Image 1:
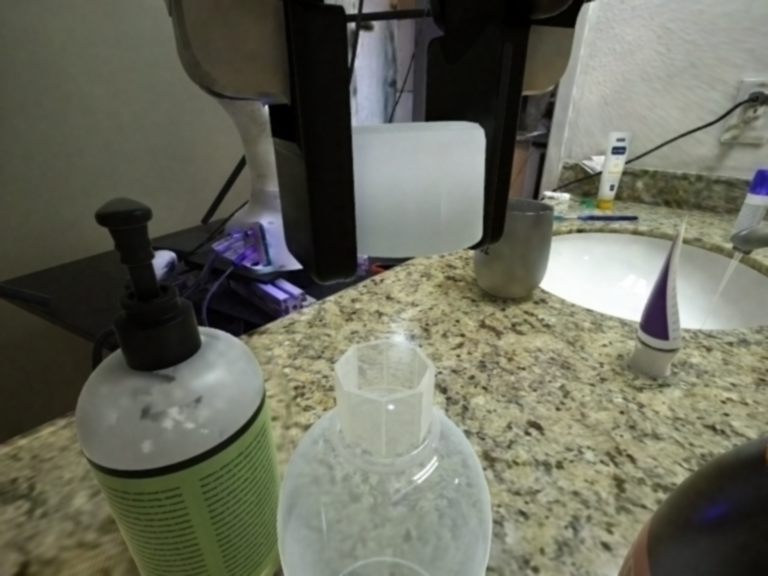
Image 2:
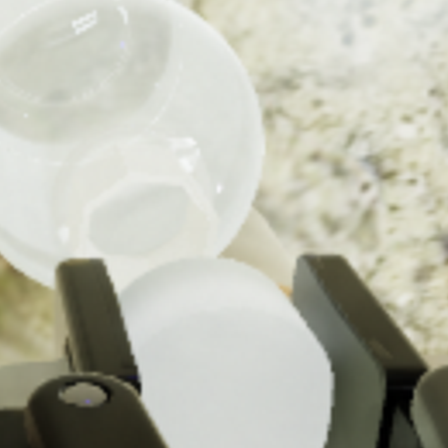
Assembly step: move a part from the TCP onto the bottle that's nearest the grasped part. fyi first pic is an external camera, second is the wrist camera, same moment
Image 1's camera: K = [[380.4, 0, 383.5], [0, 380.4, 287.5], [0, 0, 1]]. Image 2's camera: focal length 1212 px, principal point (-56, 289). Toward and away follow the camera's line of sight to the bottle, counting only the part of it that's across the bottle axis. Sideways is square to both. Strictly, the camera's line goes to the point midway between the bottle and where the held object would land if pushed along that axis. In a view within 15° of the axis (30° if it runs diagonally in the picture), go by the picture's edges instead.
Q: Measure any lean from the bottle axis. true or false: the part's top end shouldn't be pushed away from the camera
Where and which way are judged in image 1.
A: true

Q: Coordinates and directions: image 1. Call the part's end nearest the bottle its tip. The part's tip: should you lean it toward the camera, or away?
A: away

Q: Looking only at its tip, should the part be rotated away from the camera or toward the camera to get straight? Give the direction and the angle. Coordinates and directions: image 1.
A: Away from the camera, 4°

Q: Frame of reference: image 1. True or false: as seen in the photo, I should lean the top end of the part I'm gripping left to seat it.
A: False

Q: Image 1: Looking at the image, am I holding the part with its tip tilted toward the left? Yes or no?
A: No

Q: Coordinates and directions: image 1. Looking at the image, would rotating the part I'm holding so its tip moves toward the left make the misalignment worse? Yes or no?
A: No

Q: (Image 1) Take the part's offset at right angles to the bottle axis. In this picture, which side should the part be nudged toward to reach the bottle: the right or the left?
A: It should be nudged toward the left.

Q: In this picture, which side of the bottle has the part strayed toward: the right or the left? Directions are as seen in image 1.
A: It has strayed toward the right.

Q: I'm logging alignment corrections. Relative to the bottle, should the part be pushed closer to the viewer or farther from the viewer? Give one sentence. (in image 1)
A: It should be pushed farther from the viewer.

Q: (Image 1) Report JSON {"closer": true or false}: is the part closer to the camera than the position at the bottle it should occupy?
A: {"closer": true}

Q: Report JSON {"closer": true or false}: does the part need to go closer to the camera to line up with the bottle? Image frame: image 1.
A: {"closer": false}
